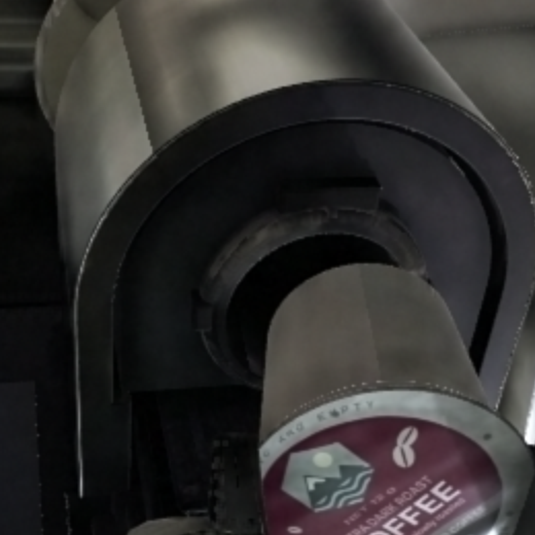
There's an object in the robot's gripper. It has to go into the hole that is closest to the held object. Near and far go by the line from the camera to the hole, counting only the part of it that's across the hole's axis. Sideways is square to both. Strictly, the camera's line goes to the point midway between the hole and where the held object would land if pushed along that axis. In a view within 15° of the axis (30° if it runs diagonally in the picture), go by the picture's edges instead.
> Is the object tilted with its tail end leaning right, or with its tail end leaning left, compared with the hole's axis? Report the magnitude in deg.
left, 9.5°
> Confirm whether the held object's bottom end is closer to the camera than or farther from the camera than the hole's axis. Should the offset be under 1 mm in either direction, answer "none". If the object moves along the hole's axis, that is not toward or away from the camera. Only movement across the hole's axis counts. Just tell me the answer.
closer
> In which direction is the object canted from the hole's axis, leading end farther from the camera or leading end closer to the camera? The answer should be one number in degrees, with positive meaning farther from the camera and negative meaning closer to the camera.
4.8
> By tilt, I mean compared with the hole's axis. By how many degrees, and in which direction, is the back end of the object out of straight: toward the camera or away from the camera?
4.8°, toward the camera
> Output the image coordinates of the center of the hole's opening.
[318, 314]
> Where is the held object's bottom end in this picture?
[359, 338]
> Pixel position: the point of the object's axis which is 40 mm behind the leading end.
[382, 482]
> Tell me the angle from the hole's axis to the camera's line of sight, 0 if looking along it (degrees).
40.0°
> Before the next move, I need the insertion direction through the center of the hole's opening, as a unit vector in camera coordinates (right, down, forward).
[-0.20, -0.62, 0.76]
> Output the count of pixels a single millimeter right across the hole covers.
4.1
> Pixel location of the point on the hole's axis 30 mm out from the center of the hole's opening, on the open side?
[352, 394]
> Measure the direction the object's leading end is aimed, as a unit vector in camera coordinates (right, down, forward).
[-0.01, -0.62, 0.79]
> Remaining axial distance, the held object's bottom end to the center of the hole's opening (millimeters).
38.4 mm
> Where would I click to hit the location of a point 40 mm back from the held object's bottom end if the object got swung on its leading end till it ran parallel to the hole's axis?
[425, 482]
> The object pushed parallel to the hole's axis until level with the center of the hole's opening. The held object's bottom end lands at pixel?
[313, 237]
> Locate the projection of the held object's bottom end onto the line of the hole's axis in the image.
[362, 419]
